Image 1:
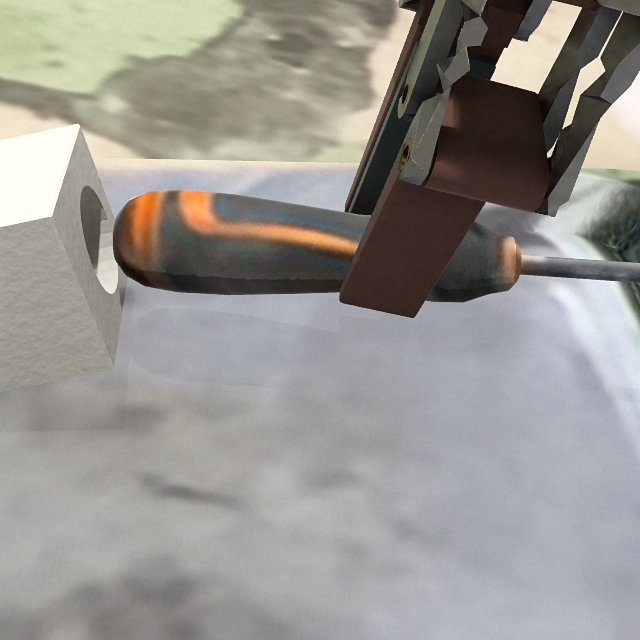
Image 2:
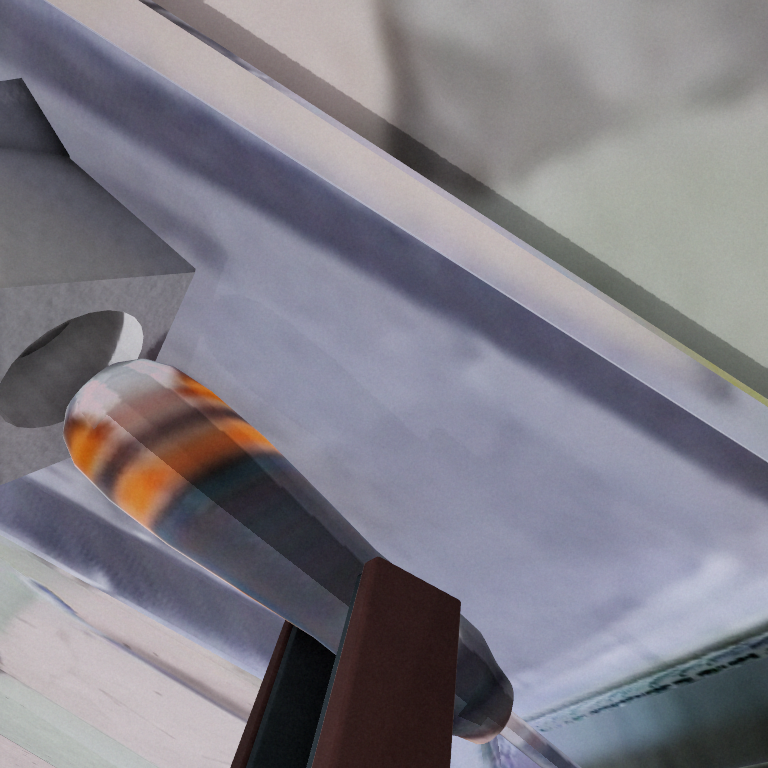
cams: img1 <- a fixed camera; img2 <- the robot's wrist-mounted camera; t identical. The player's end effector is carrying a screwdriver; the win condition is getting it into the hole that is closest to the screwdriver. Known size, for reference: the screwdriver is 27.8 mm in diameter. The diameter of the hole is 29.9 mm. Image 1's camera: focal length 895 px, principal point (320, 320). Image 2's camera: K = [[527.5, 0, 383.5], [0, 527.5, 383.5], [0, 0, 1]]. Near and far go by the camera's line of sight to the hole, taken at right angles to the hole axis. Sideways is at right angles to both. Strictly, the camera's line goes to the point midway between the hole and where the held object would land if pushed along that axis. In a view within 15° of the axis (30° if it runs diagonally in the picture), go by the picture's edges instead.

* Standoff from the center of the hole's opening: 4.3 mm
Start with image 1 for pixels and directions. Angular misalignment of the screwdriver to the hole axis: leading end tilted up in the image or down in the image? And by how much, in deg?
Up, 15 degrees
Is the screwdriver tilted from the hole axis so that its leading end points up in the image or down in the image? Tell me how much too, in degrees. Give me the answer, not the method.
Up, 15 degrees
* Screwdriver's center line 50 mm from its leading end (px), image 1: (297, 248)
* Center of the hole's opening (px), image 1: (100, 239)
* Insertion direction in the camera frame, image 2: [-0.75, -0.64, 0.16]
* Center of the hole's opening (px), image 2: (77, 370)
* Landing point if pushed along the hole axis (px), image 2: (77, 371)
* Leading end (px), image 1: (115, 236)
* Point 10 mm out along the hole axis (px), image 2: (110, 403)
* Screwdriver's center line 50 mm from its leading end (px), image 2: (285, 544)
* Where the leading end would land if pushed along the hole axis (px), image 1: (99, 239)
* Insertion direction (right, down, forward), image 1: [-0.98, 0.20, 0.03]
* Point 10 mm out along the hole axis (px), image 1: (135, 232)
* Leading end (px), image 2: (91, 385)
